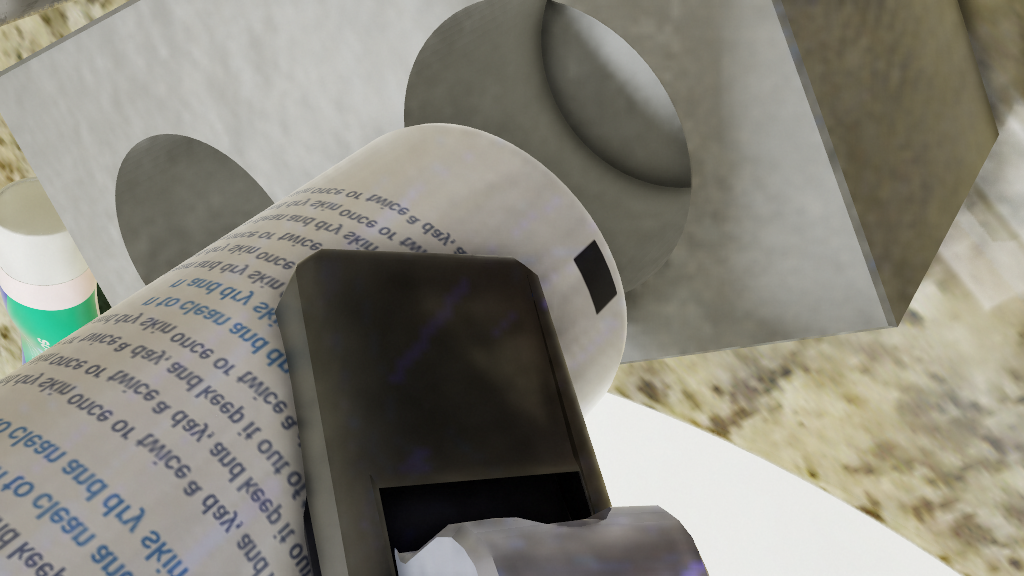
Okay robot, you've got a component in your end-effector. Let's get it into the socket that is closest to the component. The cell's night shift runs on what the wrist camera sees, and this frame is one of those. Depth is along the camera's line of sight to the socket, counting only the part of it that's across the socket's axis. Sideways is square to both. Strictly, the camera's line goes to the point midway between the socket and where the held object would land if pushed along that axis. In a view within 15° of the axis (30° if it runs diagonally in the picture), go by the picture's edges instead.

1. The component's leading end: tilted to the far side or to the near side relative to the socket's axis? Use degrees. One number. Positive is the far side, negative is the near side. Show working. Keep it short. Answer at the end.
Leading end at (489, 269)
30 mm back along its center line: (313, 420)
If it were straight, that would be at (322, 415)
The difference has a component of 10.7 px to the far side
At about 6.39 px/mm, that's 10.7 / 6.39 = 1.7 mm
Its tail end leans asin(1.7 / 30) = 3° that way, so its leading end points to the near side
=> -3

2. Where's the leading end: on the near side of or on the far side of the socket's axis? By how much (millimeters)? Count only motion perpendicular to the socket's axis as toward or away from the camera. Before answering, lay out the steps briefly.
Leading end at (489, 269), socket at (538, 157)
Gap along the axis ≈ 20.0 mm
Pushed straight in, it lands at (572, 196)
Its miss has a component of 1.9 px to the near side
Scale that way ≈ 6.39 px/mm
Offset = 1.9 / 6.39 = 0.3 mm
=> near side, 0.3 mm

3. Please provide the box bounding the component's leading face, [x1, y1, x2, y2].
[364, 120, 630, 402]

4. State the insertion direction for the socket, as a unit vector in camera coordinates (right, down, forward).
[0.50, -0.46, 0.73]

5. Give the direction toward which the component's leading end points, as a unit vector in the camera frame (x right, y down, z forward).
[0.54, -0.48, 0.69]
